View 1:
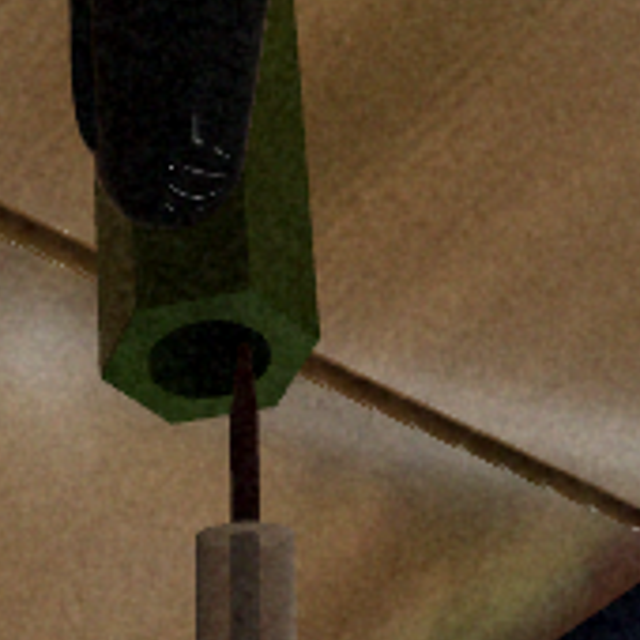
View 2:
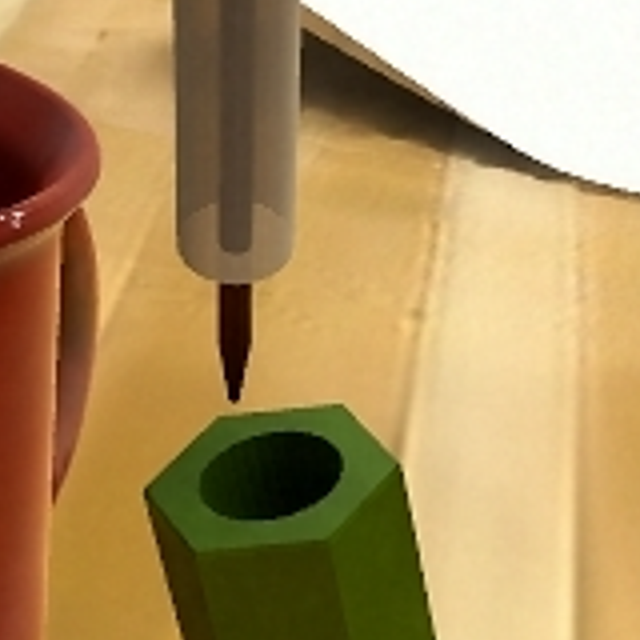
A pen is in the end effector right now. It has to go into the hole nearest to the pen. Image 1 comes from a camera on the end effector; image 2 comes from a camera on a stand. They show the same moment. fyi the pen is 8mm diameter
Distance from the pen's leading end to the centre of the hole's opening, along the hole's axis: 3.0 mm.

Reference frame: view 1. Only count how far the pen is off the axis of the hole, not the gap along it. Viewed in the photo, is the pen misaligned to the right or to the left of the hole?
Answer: Right
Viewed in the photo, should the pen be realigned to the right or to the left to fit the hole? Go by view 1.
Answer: Left
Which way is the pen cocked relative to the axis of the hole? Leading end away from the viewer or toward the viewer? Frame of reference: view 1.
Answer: toward
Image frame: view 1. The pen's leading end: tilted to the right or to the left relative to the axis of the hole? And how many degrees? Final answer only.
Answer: right, 3 deg
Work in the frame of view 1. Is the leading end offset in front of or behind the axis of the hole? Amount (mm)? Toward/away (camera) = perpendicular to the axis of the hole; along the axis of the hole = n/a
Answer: in front, 5.5 mm
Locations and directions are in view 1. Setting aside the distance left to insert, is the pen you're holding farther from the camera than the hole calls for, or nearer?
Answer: Nearer
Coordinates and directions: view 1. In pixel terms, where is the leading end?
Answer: [244, 344]
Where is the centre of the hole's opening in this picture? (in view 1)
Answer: [208, 360]
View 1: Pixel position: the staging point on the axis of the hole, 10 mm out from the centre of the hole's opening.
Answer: [213, 458]
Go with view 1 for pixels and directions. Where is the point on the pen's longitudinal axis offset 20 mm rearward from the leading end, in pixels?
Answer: [245, 583]
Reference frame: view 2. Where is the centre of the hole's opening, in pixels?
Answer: [270, 475]
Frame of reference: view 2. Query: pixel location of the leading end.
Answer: [234, 398]
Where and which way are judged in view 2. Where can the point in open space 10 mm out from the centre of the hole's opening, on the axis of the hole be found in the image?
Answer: [244, 360]
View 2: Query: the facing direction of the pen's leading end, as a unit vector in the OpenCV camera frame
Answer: [-0.04, 0.62, 0.78]
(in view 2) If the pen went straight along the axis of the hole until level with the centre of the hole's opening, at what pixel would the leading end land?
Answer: [242, 432]
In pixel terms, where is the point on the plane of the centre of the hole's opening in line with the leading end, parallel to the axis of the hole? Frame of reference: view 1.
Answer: [242, 315]
